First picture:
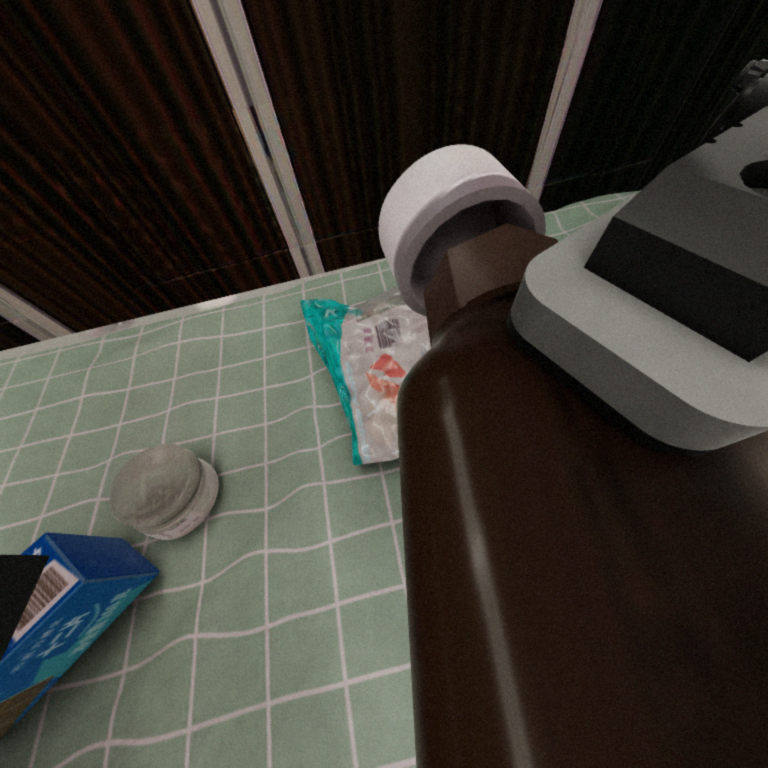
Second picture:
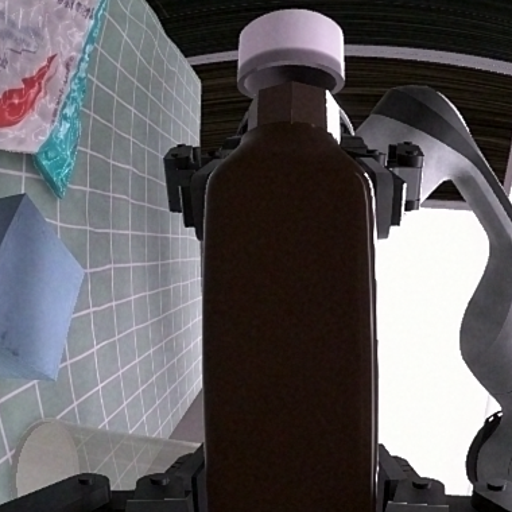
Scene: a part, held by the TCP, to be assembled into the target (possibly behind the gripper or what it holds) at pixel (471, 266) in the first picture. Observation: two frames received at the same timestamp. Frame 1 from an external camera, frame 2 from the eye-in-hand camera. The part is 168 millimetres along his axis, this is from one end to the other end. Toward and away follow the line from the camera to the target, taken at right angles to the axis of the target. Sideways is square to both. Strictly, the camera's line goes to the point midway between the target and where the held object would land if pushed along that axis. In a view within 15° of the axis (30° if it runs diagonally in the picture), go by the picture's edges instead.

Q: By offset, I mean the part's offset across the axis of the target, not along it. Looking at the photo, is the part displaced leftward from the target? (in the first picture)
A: No
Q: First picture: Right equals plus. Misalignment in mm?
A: 0.9 mm
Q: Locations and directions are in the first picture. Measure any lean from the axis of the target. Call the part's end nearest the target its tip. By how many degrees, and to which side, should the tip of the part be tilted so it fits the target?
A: 11.1° to the left
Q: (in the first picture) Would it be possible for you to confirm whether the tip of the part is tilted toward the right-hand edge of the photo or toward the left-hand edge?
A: It is tilted toward the right-hand edge.
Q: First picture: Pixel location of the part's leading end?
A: (489, 286)
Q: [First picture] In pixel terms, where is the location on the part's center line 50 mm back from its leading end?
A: (560, 521)
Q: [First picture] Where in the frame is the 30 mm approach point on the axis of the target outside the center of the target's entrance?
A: (532, 360)
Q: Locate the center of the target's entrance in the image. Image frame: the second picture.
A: (290, 83)
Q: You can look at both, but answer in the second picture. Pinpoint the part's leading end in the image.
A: (293, 106)
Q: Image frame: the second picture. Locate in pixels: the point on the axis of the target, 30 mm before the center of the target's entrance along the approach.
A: (291, 164)
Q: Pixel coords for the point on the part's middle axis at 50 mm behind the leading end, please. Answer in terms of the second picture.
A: (293, 244)
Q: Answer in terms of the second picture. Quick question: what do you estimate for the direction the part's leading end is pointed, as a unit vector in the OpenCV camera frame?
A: [0.01, -1.00, 0.02]
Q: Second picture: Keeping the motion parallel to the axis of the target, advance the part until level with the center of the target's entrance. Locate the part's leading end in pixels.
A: (292, 84)
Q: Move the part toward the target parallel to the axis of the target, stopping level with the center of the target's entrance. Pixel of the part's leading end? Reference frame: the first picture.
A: (474, 263)
